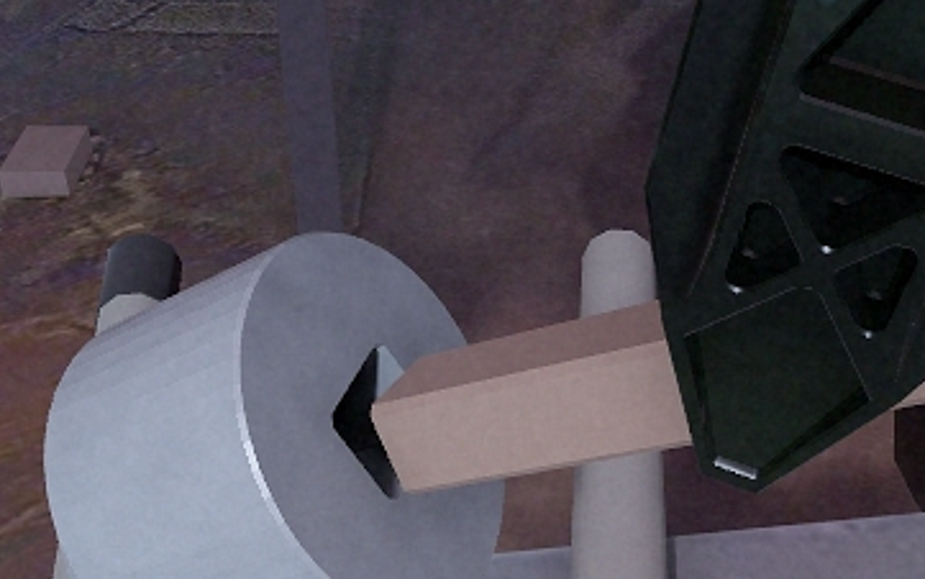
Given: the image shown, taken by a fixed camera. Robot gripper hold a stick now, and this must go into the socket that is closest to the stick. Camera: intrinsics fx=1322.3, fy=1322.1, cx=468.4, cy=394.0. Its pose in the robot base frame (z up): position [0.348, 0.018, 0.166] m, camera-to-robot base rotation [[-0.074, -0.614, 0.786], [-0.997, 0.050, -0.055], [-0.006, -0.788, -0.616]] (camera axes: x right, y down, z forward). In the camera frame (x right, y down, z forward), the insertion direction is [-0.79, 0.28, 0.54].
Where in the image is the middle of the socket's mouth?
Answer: (386,419)
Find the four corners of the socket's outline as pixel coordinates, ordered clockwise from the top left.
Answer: (379,337), (438,419), (393,505), (327,420)
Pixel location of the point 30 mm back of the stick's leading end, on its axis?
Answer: (664,372)
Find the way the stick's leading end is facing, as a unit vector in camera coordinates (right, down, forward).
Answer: [-0.84, 0.18, 0.51]
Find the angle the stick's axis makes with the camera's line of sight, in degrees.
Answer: 57°
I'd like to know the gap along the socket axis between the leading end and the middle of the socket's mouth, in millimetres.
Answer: 2.9 mm
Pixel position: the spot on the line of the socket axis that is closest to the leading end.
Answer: (406,412)
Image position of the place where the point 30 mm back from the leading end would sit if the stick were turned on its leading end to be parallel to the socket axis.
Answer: (650,341)
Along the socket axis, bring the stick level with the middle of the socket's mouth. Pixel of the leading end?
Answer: (395,431)
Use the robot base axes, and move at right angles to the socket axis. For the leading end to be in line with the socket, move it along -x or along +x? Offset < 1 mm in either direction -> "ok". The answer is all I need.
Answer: ok
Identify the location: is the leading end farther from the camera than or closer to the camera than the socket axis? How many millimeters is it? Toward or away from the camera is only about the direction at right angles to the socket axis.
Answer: Farther, 1.0 mm
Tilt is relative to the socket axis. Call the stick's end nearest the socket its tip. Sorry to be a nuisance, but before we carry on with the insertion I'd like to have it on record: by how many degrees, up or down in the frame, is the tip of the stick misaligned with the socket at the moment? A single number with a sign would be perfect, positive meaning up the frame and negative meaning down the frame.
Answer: +6°
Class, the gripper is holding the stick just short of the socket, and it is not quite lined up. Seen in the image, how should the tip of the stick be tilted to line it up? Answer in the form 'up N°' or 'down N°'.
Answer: down 6°
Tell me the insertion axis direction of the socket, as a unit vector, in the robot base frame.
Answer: [0.31, 0.77, -0.55]
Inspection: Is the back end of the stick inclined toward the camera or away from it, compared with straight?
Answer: The back end is inclined 2° away from the camera.
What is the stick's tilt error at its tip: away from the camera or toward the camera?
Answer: The tip is off by 2° toward the camera.
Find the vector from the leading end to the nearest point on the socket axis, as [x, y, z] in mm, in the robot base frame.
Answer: [0.2, 1.0, 1.5]
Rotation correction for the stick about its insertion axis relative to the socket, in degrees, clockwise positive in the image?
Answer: -11
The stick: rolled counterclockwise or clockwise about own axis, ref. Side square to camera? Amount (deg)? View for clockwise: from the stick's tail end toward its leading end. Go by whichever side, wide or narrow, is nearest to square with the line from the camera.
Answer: Counterclockwise, 22°
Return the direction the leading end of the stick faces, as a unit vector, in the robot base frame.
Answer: [0.35, 0.82, -0.45]
